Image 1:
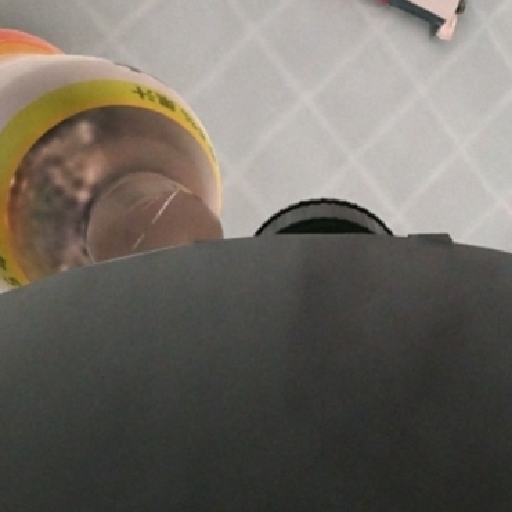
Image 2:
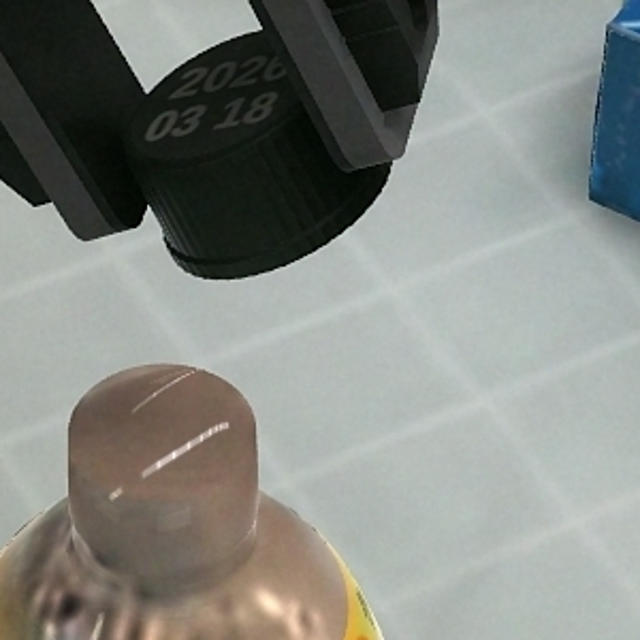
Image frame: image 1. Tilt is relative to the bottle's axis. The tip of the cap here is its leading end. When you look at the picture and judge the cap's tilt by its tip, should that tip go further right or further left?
The tip should go further left.

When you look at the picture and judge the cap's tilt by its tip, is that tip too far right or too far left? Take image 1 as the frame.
The tip is too far right.

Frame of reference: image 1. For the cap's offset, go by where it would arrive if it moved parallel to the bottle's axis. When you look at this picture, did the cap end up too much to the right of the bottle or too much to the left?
right

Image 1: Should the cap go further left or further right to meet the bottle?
left

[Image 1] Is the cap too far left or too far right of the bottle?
right

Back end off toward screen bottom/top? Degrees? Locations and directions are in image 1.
Toward screen top, 6°

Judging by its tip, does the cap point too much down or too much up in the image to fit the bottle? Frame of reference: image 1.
down

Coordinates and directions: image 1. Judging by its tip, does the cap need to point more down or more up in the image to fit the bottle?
up

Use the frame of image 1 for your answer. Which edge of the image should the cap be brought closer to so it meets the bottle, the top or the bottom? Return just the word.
bottom
